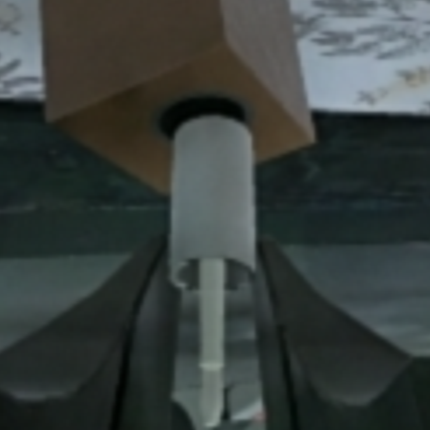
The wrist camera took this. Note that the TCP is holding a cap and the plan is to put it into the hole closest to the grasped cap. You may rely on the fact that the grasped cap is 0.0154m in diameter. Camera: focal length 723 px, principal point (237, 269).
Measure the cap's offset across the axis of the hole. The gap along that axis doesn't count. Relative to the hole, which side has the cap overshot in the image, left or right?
Right
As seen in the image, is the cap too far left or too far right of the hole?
Too far right
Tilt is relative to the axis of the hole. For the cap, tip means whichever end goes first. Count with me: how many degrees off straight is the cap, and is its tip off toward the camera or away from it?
7 degrees, away from the camera.
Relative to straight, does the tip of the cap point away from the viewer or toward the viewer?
away
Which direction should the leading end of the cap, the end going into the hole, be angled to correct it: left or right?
left
